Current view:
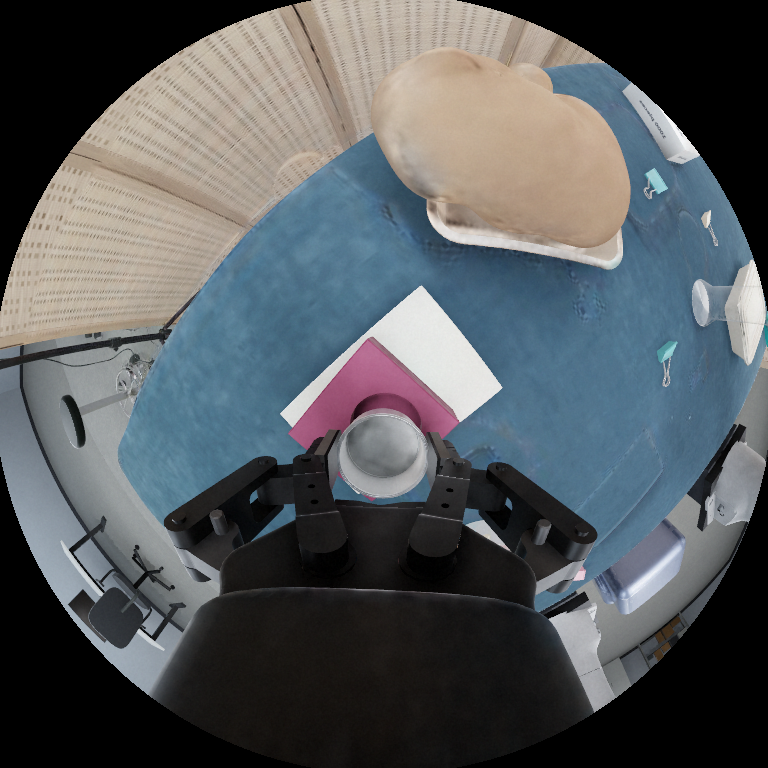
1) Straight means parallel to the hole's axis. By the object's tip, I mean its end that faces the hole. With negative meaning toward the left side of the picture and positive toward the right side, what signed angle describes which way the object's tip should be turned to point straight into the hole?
+3.3°

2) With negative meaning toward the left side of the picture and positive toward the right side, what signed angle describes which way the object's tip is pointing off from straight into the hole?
-3.3°

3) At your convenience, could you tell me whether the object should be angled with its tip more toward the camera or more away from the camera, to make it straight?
Toward

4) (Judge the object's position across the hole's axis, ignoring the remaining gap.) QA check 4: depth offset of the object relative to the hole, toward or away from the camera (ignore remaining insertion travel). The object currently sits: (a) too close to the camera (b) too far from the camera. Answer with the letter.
b

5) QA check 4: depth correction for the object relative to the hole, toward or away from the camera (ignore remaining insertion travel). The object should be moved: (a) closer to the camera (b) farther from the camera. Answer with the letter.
a
